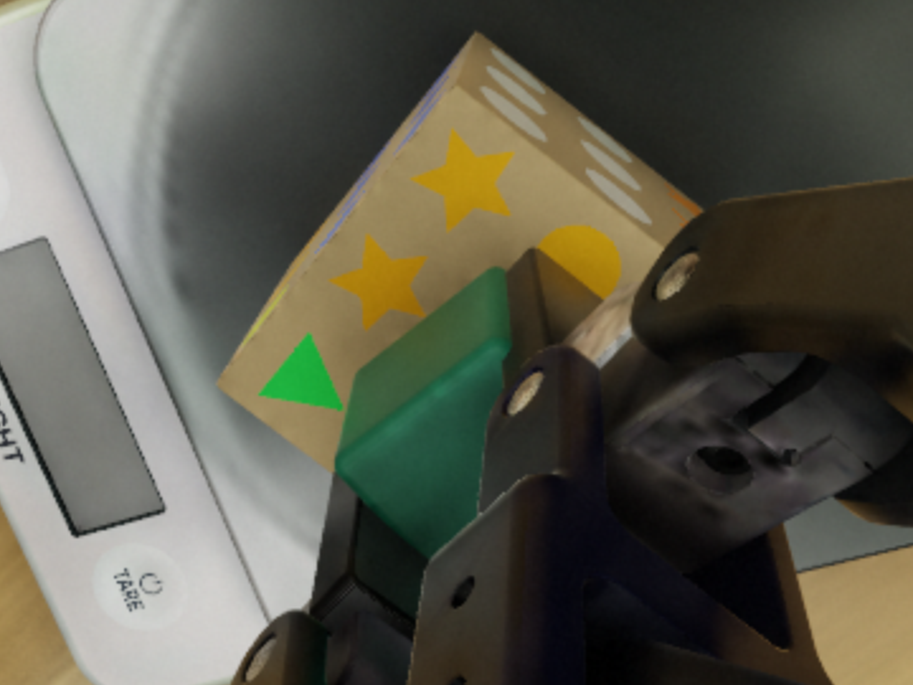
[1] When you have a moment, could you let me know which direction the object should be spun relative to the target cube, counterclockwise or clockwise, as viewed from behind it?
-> Counterclockwise
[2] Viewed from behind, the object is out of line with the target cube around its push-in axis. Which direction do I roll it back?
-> Counterclockwise
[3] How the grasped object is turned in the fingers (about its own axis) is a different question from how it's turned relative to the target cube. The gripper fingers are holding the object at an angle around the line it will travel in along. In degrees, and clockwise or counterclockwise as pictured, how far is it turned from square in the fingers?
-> 8.9 degrees, clockwise
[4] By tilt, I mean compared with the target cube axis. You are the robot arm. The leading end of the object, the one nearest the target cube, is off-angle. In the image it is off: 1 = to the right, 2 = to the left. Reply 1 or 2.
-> 2
